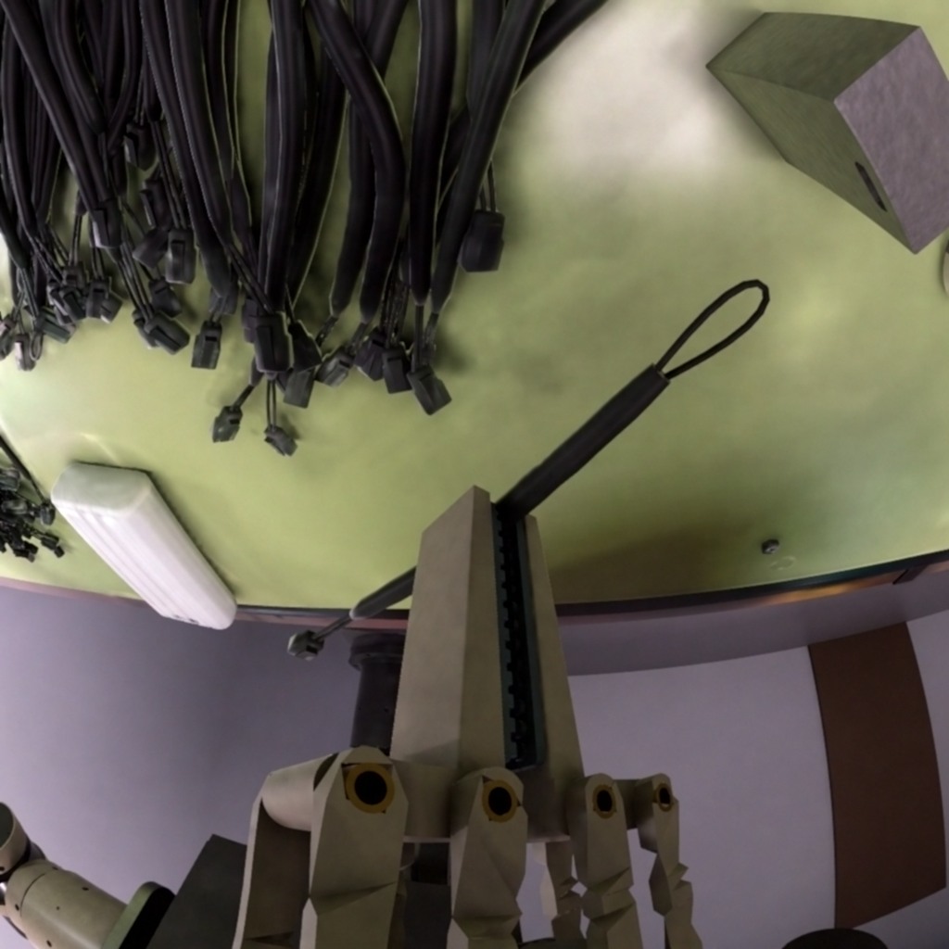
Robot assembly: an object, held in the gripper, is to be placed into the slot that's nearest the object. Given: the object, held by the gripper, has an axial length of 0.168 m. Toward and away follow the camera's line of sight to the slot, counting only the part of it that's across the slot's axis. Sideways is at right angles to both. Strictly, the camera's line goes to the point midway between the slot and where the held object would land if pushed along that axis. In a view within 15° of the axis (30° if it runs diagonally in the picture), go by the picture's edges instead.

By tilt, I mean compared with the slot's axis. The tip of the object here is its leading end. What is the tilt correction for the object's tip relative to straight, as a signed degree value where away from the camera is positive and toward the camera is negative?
-9.6°

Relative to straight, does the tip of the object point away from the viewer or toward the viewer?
away
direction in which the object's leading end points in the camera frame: [0.65, -0.55, -0.52]
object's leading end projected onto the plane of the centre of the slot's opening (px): (881, 190)
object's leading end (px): (767, 285)

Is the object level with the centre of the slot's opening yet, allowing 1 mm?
no
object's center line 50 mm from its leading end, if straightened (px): (574, 439)
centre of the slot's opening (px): (870, 186)

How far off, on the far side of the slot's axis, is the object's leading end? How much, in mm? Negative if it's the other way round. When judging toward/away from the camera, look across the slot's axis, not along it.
-3.7

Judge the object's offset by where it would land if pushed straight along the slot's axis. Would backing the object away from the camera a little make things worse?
No
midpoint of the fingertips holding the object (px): (478, 536)
